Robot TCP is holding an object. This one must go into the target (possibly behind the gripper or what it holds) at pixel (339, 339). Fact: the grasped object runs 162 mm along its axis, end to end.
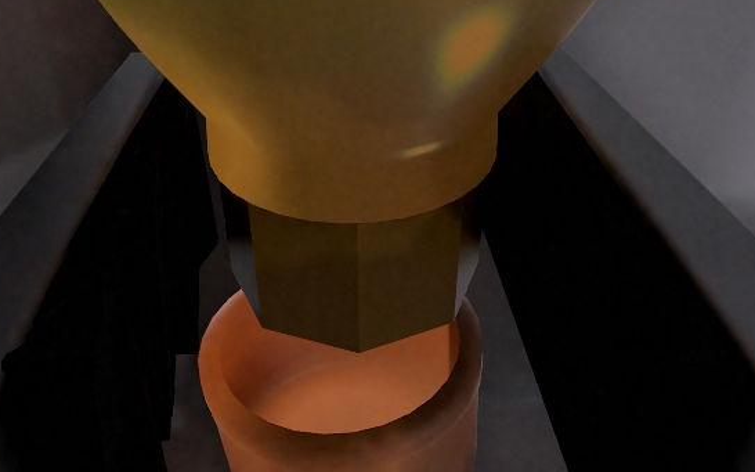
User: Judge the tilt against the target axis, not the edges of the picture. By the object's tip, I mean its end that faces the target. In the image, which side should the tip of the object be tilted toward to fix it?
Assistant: Right
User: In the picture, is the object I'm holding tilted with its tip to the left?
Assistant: Yes
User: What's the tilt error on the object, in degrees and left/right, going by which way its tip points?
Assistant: 4° left
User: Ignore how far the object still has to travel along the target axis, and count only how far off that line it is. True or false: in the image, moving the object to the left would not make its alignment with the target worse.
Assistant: True
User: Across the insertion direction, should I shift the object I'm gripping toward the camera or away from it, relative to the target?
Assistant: I should shift it toward the camera.
